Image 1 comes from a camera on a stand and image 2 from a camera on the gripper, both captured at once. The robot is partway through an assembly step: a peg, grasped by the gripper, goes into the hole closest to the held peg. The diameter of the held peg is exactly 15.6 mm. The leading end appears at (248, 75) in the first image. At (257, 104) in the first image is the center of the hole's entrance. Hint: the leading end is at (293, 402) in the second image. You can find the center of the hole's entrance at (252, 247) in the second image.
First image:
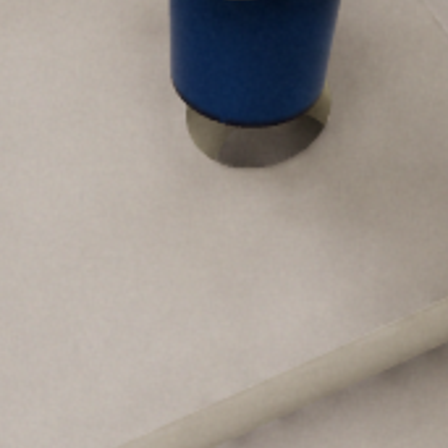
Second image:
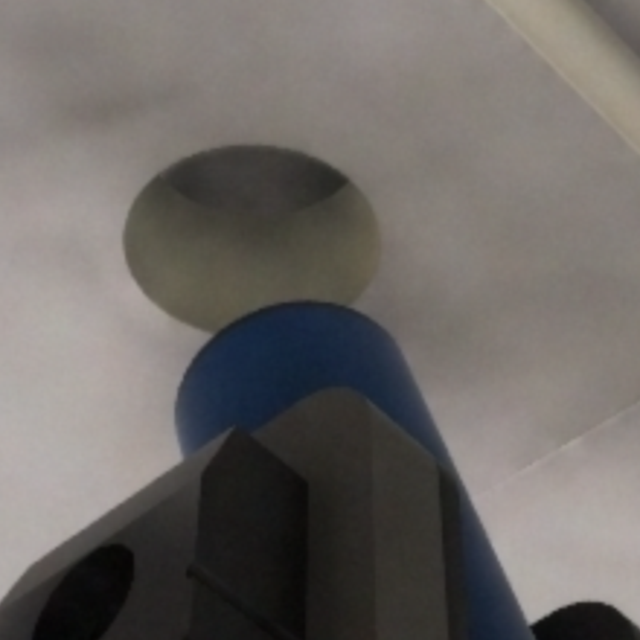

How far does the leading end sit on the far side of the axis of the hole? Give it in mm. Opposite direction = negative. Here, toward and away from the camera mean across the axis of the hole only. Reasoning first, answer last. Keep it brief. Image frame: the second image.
The second image: leading end at (293, 402), hole at (252, 247)
The first image: leading end at (248, 75), hole at (257, 104)
Let g be the gap along the axis, d the offset away from the second image's camera, and s the offset to the right in the second image
s ≈ 2.9 mm
In the second image it looks 10.0 mm out along the axis: 0.66 g + 0.75 d - 0.01 s = 10.0
In the first image it looks 3.1 mm out along the axis: 0.62 g - 0.62 d - 0.48 s = 3.1
Solving: g = 11.0 mm, d = 3.7 mm
Answer: 3.7
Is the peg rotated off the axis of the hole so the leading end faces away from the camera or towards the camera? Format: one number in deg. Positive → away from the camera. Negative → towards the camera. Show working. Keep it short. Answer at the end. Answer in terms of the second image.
Leading end at (293, 402)
10 mm back along its center line: (323, 488)
If it were straight, that would be at (292, 519)
The difference has a component of 26.3 px towards the camera
At about 11.03 px/mm, that's 26.3 / 11.03 = 2.4 mm
Its rear end leans asin(2.4 / 10) = 14° that way, so its leading end points away from the camera
Answer: 14
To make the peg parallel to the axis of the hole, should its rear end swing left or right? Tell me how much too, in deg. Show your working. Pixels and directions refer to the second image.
Leading end at (293, 402)
10 mm back along its center line: (323, 488)
If it were straight, that would be at (292, 519)
The difference has a component of 30.0 px right
At about 16.46 px/mm, that's 30.0 / 16.46 = 1.8 mm
Its rear end leans asin(1.8 / 10) = 10° that way, so its leading end points left
Answer: left, 10 degrees
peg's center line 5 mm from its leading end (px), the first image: (251, 36)
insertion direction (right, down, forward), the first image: [0.16, 0.56, 0.81]
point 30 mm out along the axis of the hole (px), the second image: (241, 595)
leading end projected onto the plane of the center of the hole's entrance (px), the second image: (294, 288)
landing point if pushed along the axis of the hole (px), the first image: (267, 135)
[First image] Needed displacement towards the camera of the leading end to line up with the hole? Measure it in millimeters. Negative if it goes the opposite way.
-4.7
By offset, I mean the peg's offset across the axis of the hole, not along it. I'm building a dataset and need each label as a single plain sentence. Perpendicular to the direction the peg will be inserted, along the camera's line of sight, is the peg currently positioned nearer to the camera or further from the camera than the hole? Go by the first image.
It is positioned nearer to the camera.
